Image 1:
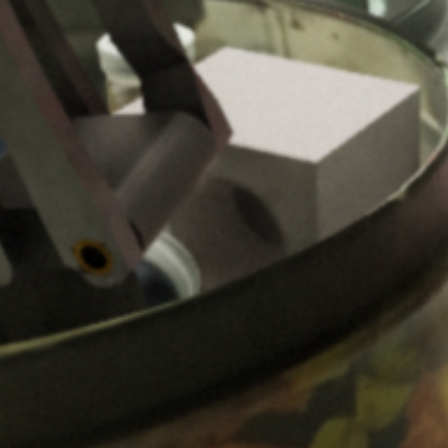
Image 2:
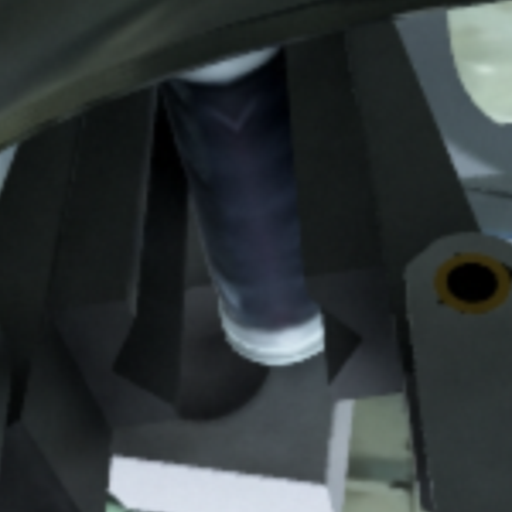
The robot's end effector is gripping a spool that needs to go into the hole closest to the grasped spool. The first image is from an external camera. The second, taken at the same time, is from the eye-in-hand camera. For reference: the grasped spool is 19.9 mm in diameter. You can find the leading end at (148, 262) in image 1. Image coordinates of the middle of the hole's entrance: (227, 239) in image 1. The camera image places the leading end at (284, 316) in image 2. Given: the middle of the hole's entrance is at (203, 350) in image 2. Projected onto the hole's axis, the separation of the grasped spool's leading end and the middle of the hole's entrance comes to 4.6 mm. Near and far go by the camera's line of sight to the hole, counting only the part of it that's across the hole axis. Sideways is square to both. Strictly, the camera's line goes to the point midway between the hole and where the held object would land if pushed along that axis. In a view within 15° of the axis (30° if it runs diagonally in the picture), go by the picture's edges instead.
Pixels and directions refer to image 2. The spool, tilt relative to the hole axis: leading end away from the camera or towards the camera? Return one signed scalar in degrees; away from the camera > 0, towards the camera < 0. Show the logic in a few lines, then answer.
Leading end at (284, 316)
30 mm back along its center line: (251, 175)
If it were straight, that would be at (262, 226)
The difference has a component of 57.4 px away from the camera
At about 6.16 px/mm, that's 57.4 / 6.16 = 9.3 mm
Its tail end leans asin(9.3 / 30) = 18° that way, so its leading end points towards the camera
Answer: -18

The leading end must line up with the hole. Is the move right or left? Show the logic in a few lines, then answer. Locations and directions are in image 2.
Leading end at (284, 316), hole at (203, 350)
Gap along the axis ≈ 4.6 mm
Pushed straight in, it lands at (287, 327)
Its miss has a component of 86.1 px right
Scale that way ≈ 6.06 px/mm
Offset = 86.1 / 6.06 = 14.2 mm
Answer: Left

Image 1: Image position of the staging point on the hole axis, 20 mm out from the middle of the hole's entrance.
(163, 286)

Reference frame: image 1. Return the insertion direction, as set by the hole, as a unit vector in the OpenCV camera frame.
[0.44, -0.39, 0.81]

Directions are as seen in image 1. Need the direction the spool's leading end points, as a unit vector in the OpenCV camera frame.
[0.33, -0.65, 0.68]

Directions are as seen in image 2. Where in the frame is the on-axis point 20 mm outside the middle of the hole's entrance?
(180, 299)

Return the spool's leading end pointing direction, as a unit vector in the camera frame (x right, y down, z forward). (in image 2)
[0.17, 0.81, 0.57]

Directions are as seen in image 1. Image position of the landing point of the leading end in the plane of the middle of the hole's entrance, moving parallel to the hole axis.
(163, 251)
